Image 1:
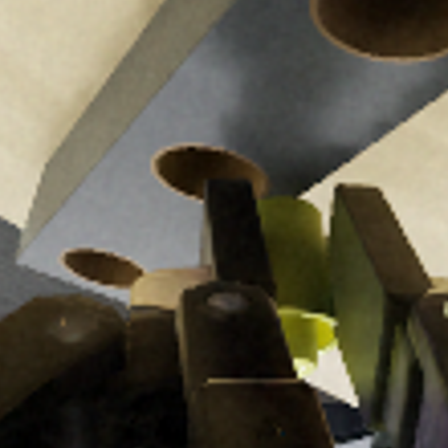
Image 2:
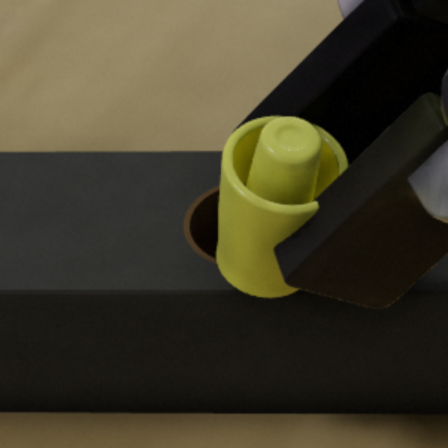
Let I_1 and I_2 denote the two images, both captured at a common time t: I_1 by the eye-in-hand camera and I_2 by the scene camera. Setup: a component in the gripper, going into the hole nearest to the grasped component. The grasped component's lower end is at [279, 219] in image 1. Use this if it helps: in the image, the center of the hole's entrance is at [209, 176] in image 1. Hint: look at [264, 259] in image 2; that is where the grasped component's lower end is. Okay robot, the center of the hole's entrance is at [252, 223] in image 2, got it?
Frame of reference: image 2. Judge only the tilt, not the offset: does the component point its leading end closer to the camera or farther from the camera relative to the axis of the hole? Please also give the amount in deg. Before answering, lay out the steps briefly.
If it were straight, the component would be seen about 48° from end-on
It's seen about 39° from end-on
Its tail end leans 48 - 39 = 9° closer to the camera, so its leading end points farther from the camera
Final answer: 9° farther
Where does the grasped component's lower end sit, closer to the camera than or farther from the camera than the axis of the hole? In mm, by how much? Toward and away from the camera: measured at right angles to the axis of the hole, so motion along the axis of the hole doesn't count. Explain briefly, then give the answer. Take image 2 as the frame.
Image 2: leading end at [264, 259], hole at [252, 223]
Image 1: leading end at [279, 219], hole at [209, 176]
Let g be the gap along the axis, d the offset away from image 2's camera, and s the offset to the right in image 2
s ≈ 1.6 mm
In image 2 it looks -5.5 mm out along the axis: 0.75 g + 0.66 d = -5.5
In image 1 it looks 13.4 mm across the axis (right is positive): -0.97 d + 0.24 s = 13.4
Solving: g = 4.5 mm, d = -13.4 mm
Final answer: 13.4 mm closer
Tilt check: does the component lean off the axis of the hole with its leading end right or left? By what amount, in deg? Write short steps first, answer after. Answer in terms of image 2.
Leading end at [264, 259]
20 mm back along its center line: [283, 173]
If it were straight, that would be at [259, 157]
The difference has a component of 23.2 px right
At about 6.86 px/mm, that's 23.2 / 6.86 = 3.4 mm
Its tail end leans asin(3.4 / 20) = 10° that way, so its leading end points left
Final answer: 10° left
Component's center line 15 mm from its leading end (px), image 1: [284, 296]
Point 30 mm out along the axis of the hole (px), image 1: [173, 335]
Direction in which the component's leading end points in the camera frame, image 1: [0.03, -0.82, 0.57]
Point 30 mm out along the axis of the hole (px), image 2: [243, 71]
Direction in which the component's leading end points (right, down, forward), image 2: [-0.13, 0.66, 0.73]
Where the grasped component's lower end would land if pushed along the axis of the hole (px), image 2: [265, 280]
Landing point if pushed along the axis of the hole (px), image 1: [283, 197]
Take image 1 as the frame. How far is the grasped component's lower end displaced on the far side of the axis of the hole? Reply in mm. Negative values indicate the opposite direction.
2.2
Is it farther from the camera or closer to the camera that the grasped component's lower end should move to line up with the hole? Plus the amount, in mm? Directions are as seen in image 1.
2.2 mm closer
